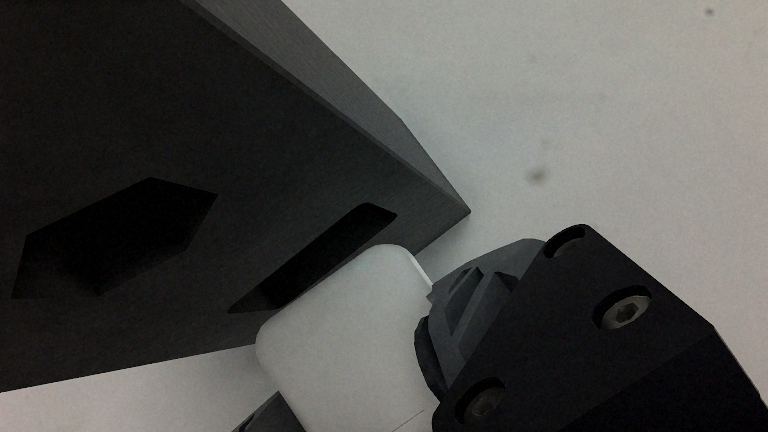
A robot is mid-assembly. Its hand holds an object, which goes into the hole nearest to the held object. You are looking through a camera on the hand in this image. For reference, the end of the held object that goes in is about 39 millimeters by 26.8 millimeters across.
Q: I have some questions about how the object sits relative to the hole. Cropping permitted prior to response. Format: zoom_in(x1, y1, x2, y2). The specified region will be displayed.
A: zoom_in(140, 82, 490, 432)
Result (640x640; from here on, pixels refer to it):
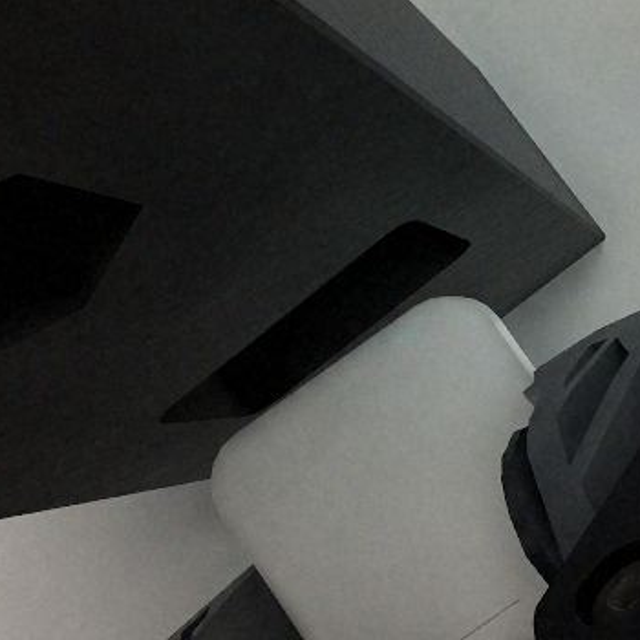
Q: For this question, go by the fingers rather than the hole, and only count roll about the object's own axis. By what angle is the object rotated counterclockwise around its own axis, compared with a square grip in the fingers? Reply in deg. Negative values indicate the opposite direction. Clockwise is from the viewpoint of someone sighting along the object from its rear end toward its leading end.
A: -7
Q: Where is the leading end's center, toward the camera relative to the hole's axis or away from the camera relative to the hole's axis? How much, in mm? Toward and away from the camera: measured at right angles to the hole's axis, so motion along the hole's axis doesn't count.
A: 0.0 mm
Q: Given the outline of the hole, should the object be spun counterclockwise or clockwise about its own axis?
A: Counterclockwise
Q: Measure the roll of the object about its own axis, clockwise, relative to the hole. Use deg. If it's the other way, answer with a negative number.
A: +8
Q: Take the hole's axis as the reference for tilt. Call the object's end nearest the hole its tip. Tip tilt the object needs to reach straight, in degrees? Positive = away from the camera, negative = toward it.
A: +10°
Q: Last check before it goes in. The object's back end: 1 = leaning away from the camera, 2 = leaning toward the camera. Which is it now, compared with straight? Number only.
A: 1
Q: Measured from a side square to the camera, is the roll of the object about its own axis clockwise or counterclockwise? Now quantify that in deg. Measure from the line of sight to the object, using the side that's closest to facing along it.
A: Counterclockwise, 10 degrees
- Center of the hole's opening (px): (324, 328)
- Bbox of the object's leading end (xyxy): [199, 285, 457, 457]
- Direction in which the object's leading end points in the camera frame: [-0.57, -0.81, 0.09]
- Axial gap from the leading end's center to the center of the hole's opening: 5.2 mm
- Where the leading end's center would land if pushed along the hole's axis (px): (318, 331)
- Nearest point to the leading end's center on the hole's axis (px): (345, 361)
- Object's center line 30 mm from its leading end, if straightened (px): (474, 571)
